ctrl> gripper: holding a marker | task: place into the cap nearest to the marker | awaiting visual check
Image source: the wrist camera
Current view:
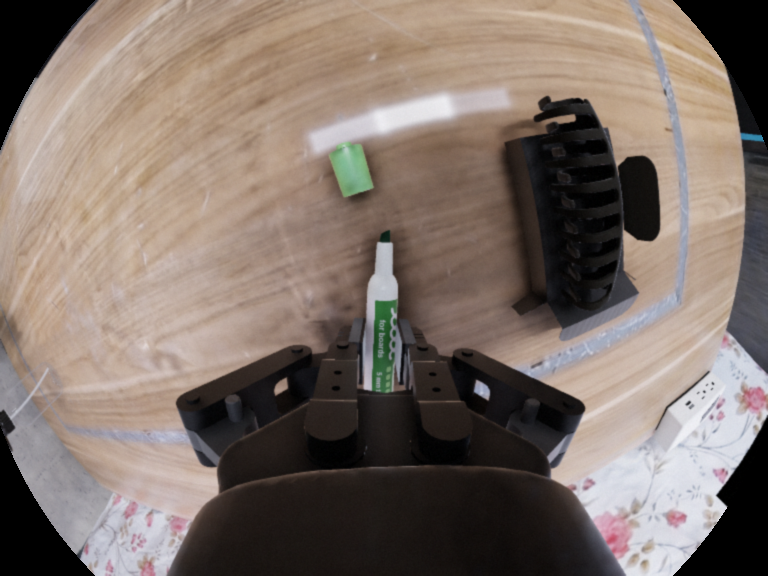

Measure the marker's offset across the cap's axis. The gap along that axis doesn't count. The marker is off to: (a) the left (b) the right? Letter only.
b
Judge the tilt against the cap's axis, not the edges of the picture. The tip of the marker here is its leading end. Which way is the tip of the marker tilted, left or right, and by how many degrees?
Right, 20 degrees
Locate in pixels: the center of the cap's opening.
(358, 192)
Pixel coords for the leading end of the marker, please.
(387, 229)
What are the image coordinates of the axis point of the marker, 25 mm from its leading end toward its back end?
(384, 278)
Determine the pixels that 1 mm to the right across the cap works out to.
2.0
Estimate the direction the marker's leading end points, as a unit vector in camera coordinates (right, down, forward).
[0.04, -0.97, -0.23]
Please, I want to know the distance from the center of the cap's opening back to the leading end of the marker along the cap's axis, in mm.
22.3
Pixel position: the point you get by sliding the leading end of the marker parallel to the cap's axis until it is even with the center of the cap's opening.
(374, 187)
